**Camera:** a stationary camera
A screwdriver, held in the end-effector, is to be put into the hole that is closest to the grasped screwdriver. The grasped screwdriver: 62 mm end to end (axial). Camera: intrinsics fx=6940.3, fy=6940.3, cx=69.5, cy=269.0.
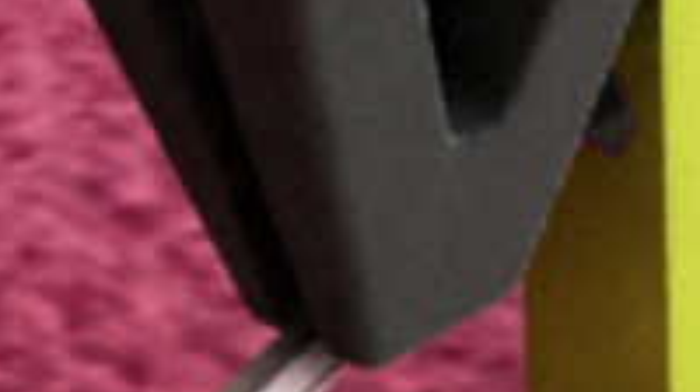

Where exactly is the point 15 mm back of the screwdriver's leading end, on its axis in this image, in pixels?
[404, 268]
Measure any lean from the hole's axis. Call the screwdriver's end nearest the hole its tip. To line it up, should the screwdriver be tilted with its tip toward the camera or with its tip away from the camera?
Tilt it 5° with its tip away from the camera.
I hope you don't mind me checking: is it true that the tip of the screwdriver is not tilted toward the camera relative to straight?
No
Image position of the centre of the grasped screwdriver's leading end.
[558, 122]
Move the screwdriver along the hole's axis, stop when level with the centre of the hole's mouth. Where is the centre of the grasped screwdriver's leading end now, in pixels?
[596, 102]
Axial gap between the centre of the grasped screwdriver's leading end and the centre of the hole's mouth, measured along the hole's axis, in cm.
0.3 cm
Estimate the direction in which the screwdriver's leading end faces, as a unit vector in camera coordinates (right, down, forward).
[0.66, -0.60, 0.45]
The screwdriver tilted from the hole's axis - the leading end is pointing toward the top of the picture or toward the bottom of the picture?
up
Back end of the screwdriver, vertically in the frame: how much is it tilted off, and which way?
13°, down
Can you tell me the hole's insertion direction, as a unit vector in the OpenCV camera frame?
[0.75, -0.39, 0.54]
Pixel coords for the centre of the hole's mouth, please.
[597, 106]
